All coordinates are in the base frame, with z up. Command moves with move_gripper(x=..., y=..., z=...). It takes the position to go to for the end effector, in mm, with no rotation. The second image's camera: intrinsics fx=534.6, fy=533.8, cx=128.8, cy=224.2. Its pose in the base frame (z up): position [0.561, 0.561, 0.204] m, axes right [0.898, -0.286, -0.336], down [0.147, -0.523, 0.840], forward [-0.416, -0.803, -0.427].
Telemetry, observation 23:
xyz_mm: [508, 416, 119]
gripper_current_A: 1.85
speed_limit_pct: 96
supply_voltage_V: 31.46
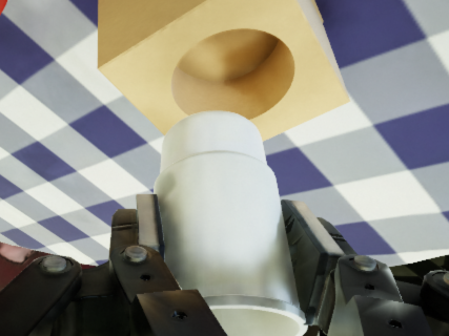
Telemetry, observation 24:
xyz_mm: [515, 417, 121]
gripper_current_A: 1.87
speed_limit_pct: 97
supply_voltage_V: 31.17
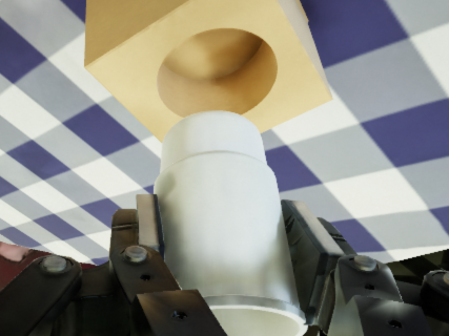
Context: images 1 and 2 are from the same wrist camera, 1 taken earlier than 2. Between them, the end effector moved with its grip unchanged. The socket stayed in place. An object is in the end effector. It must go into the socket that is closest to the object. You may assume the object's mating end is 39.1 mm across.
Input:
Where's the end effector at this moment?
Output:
[515, 417, 121]
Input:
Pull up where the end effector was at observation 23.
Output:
[508, 416, 119]
